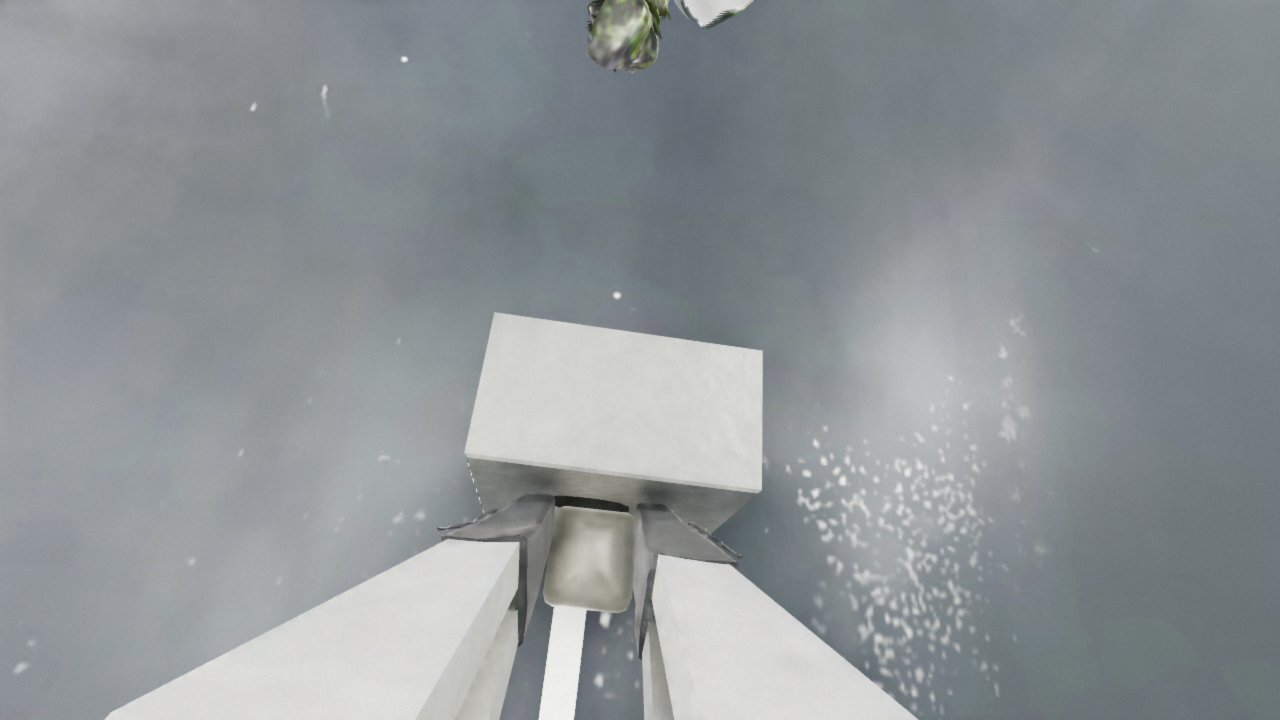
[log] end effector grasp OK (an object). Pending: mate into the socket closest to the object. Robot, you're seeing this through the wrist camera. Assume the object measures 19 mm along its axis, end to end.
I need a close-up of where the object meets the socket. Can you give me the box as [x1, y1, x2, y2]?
[470, 450, 670, 650]
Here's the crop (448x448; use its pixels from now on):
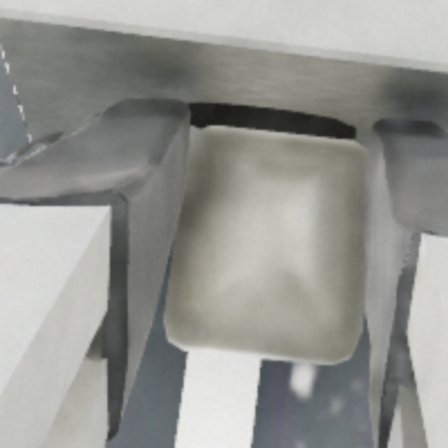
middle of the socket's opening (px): (263, 123)
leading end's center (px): (281, 139)
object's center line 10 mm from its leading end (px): (270, 247)
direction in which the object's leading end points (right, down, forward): [0.06, -0.84, 0.54]
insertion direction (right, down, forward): [0.09, -0.89, 0.45]
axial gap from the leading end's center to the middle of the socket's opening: 1.4 mm
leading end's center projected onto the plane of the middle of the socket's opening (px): (283, 125)

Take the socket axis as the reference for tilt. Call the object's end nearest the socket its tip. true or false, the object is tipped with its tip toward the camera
false

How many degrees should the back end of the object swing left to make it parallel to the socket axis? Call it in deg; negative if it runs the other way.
1
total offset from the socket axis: 1.9 mm
